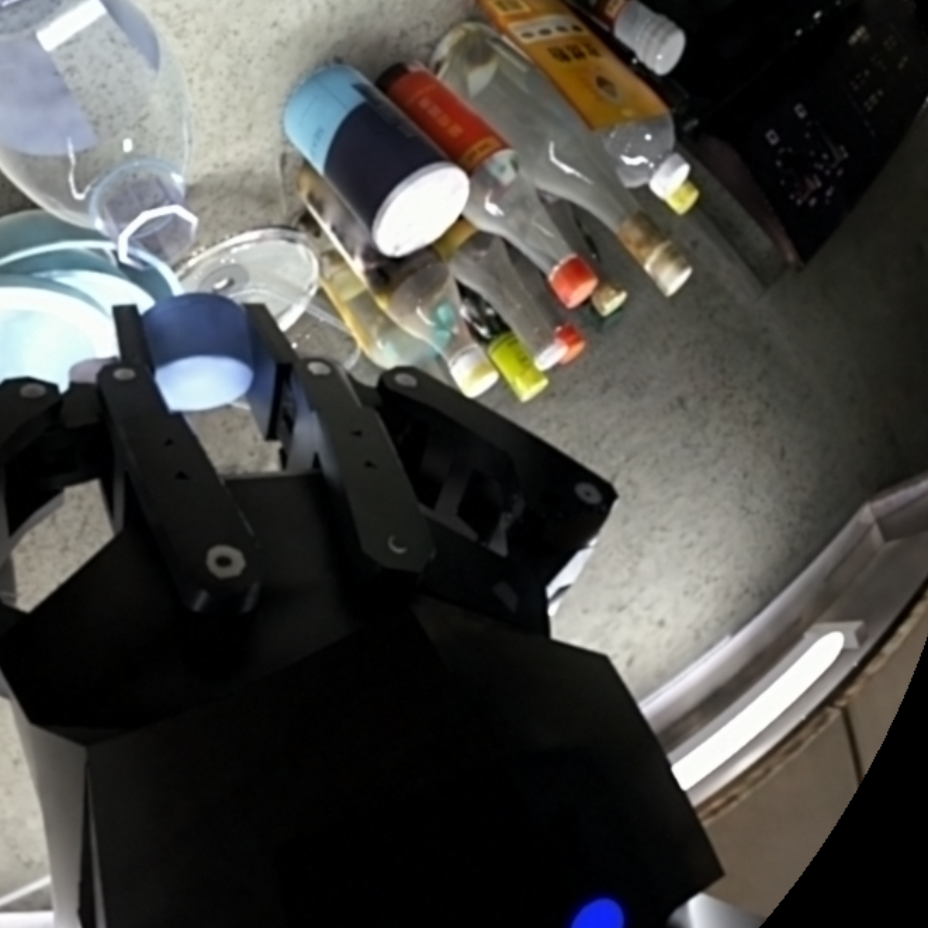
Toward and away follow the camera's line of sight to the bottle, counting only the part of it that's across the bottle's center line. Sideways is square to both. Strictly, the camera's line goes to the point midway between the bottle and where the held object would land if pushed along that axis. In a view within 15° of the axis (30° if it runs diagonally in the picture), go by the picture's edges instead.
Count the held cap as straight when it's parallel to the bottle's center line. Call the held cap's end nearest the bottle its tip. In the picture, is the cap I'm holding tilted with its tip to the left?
No
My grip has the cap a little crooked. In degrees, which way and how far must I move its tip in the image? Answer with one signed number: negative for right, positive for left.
15.7°
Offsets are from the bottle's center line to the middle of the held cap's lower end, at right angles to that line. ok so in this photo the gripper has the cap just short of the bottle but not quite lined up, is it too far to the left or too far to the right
too far to the left
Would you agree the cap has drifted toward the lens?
No
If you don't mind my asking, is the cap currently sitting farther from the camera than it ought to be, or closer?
farther
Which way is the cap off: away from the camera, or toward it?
away
